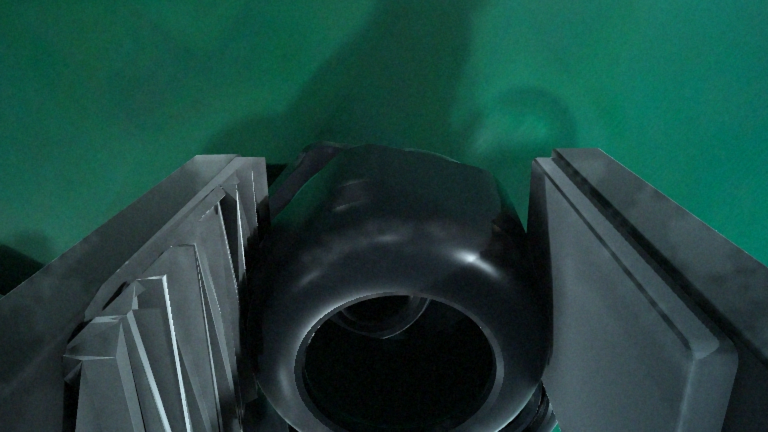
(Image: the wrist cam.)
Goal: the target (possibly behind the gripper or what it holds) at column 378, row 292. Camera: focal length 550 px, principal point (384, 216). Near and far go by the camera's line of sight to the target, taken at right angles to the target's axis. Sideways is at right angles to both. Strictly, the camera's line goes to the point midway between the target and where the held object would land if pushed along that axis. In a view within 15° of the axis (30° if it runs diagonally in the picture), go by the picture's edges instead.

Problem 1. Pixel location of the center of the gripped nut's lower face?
(395, 257)
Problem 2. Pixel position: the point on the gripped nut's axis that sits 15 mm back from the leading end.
(397, 315)
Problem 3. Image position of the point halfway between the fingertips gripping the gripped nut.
(396, 245)
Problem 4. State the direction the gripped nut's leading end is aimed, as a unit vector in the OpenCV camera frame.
[0.01, -0.47, 0.88]
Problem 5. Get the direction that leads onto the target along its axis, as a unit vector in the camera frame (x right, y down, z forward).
[-0.26, -0.36, 0.90]
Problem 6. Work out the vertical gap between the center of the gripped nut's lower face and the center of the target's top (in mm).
9.3
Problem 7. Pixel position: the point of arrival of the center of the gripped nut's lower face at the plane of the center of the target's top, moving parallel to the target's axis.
(381, 234)
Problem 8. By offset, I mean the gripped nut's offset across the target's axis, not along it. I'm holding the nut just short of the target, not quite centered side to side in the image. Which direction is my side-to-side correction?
Leftward.
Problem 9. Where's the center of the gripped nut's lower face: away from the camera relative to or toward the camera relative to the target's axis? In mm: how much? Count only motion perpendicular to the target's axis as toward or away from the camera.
10.2 mm toward
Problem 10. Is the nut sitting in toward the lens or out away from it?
in
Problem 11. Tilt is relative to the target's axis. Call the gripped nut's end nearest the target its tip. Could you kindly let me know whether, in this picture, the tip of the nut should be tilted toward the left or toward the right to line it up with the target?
The tip should be tilted toward the left.
